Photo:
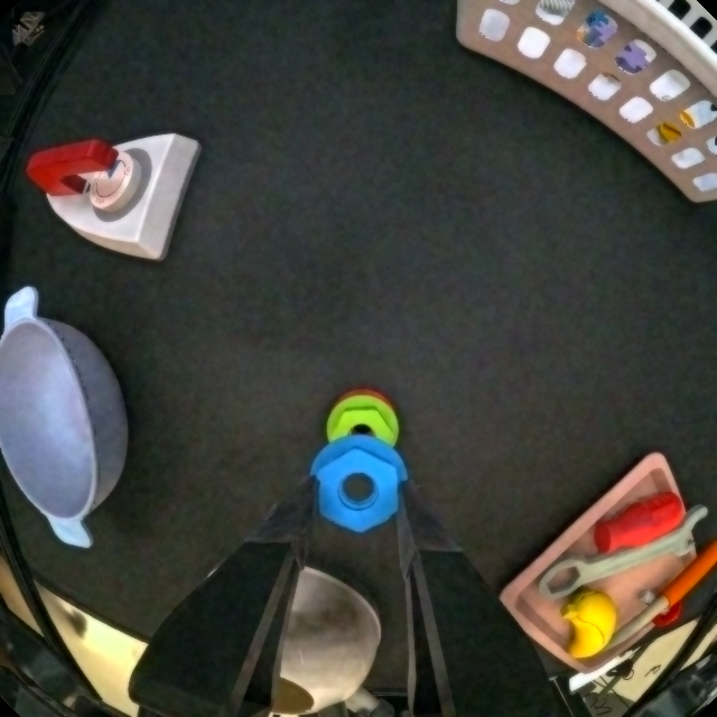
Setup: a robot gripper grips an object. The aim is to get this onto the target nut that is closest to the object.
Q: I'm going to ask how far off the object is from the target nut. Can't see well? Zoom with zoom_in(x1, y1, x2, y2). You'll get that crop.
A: zoom_in(270, 360, 470, 560)
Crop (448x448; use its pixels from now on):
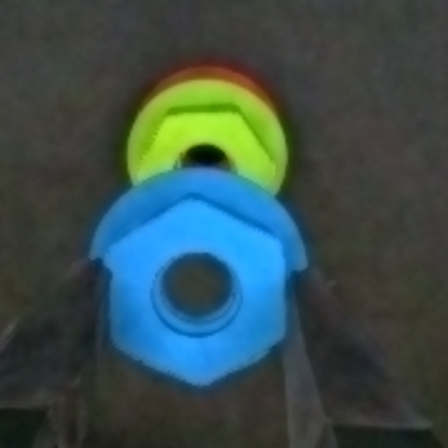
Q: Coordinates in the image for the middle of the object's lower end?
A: (197, 274)
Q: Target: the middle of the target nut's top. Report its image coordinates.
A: (205, 174)
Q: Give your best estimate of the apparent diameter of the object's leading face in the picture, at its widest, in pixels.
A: 218 px
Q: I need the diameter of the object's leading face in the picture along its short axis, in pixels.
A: 206 px
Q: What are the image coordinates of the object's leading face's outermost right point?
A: (306, 282)
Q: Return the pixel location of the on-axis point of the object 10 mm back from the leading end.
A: (196, 289)
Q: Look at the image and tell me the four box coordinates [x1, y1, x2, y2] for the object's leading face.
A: [89, 167, 306, 373]
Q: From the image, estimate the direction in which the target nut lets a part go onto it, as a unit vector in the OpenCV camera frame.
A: [0.04, -0.06, 1.00]
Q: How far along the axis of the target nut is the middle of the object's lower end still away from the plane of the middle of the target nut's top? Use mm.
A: 34.6 mm
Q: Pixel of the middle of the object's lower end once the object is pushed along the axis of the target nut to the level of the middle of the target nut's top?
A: (204, 202)
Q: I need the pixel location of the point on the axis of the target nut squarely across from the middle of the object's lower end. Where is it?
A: (198, 239)
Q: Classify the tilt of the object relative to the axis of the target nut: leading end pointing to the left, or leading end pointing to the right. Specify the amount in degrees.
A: left, 1 degree
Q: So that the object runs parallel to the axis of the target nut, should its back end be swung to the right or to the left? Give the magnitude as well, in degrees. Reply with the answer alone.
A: left, 1 degree
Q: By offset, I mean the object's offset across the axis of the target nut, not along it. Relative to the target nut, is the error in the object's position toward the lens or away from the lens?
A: Away from the lens
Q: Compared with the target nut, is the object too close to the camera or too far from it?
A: Too far
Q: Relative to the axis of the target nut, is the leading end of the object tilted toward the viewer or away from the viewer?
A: away
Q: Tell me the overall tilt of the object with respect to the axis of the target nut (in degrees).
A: 11 degrees
